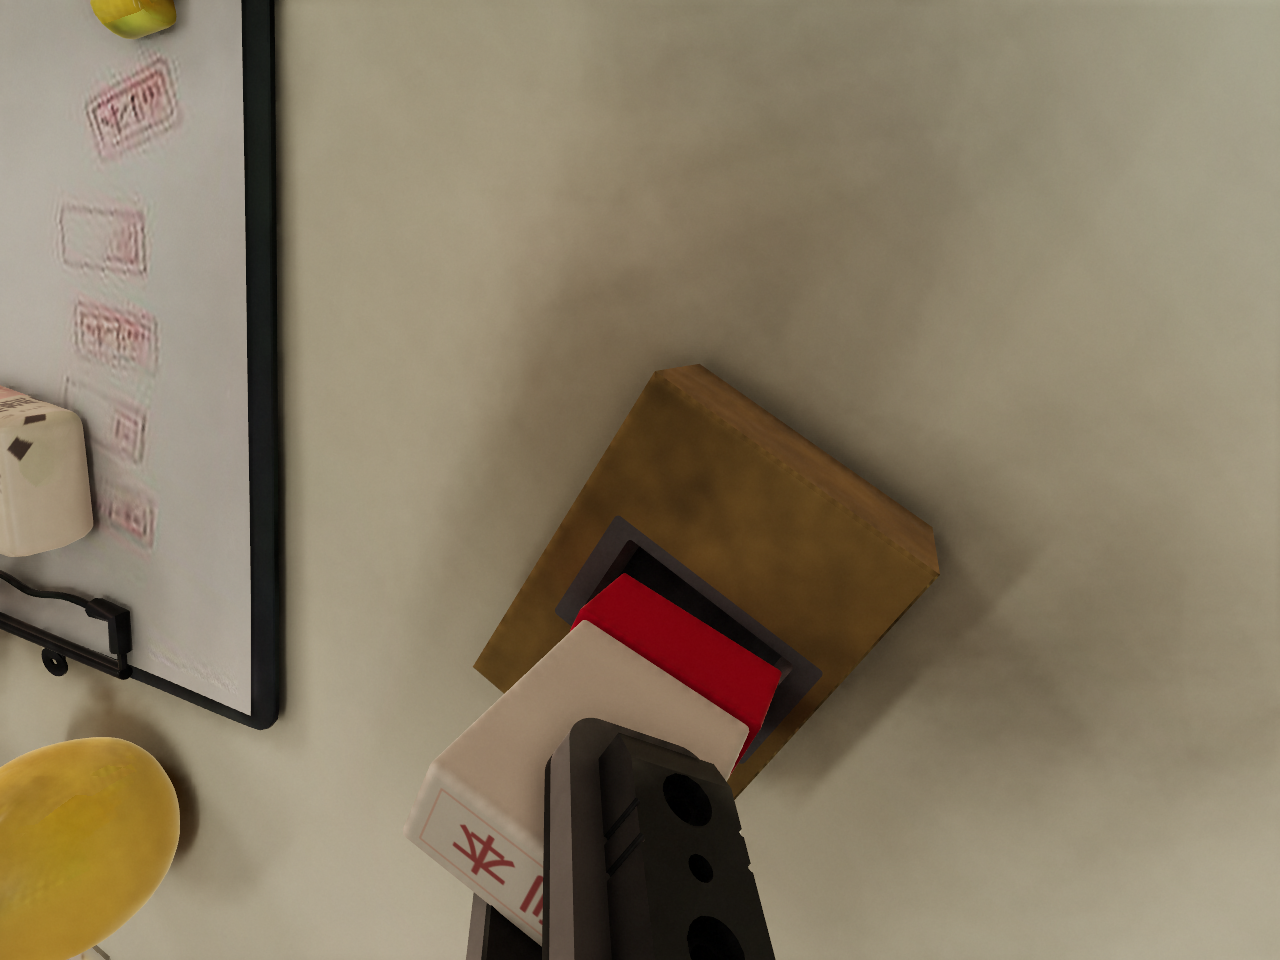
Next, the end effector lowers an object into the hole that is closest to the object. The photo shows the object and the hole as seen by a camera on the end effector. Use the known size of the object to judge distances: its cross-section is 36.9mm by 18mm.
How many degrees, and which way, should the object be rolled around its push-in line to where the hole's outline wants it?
7° clockwise.

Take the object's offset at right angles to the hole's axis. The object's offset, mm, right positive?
2 mm

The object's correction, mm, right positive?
-2 mm

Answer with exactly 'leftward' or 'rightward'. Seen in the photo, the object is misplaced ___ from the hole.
rightward

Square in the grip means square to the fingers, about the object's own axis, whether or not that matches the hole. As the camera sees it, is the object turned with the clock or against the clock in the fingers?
against
